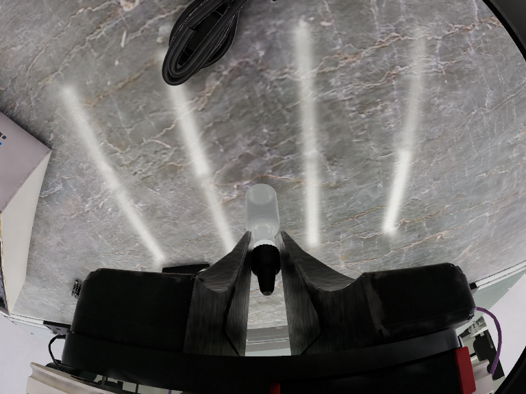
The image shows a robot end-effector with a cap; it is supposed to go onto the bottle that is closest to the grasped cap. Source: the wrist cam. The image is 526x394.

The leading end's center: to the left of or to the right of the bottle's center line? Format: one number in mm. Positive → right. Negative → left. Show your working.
Leading end at (265, 253), bottle at (264, 246)
Gap along the axis ≈ 3.3 mm
Pushed straight on, it lands at (265, 248)
Its miss has a component of 0.6 px right
Scale that way ≈ 1.83 px/mm
Offset = 0.6 / 1.83 = 0.3 mm
Final answer: 0.3

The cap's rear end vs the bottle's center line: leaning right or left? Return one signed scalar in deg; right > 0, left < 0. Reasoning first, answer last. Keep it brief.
Leading end at (265, 253)
20 mm back along its center line: (266, 284)
If it were straight, that would be at (267, 284)
The difference has a component of 0.7 px left
At about 2.02 px/mm, that's 0.7 / 2.02 = 0.3 mm
Its rear end leans asin(0.3 / 20) = 1° that way, so its leading end points right
Final answer: -1

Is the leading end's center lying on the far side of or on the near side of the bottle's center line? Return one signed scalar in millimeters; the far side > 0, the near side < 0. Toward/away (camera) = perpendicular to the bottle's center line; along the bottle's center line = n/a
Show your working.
Leading end at (265, 253), bottle at (264, 246)
Gap along the axis ≈ 3.3 mm
Pushed straight on, it lands at (265, 248)
Its miss has a component of 2.0 px to the far side
Scale that way ≈ 1.11 px/mm
Offset = 2.0 / 1.11 = 1.8 mm
Final answer: 1.8
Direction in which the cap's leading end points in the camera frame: [-0.03, -0.63, 0.78]
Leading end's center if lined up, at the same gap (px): (264, 251)
